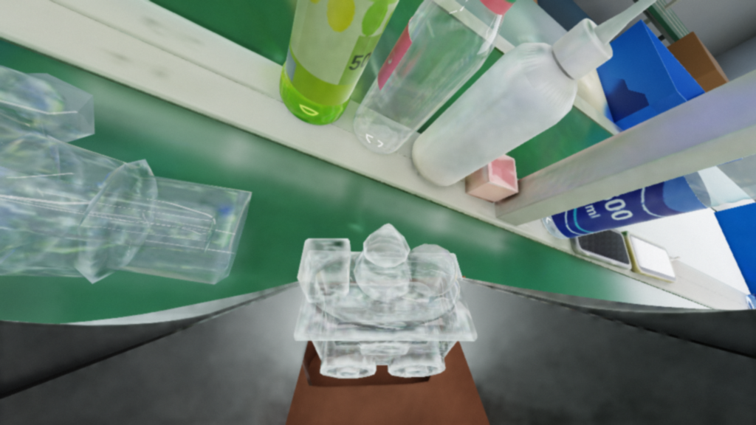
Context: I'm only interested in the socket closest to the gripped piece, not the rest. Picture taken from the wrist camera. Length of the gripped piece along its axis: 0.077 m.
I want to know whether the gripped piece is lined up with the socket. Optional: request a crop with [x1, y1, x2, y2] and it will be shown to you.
[240, 130, 530, 420]
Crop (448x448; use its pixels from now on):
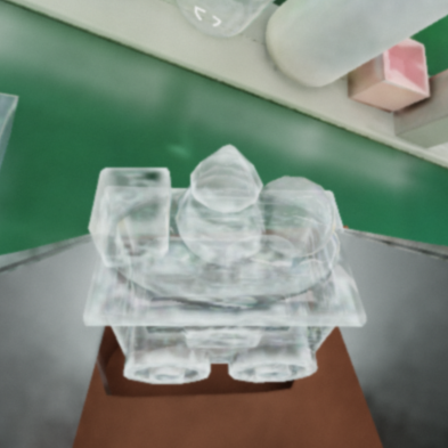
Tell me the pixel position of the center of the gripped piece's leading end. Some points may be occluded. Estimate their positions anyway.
(217, 320)
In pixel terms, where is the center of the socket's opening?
(199, 329)
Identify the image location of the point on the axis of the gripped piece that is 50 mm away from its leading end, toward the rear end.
(218, 236)
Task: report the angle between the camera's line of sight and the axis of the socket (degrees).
27.9°
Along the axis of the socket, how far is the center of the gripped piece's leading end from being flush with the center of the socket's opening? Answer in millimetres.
3.8 mm
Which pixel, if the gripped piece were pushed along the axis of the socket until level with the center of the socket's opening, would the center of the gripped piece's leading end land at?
(218, 327)
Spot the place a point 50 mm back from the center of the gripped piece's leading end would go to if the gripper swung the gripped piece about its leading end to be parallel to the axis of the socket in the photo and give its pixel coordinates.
(206, 203)
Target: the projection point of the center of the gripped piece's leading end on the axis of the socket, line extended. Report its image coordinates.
(198, 322)
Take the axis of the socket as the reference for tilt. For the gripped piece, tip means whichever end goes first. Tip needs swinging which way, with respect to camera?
Toward the camera.
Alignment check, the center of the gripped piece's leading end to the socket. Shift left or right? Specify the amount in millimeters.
Left, 5.7 mm
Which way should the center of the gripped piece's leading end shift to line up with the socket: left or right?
Left
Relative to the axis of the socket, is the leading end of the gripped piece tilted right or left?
Left
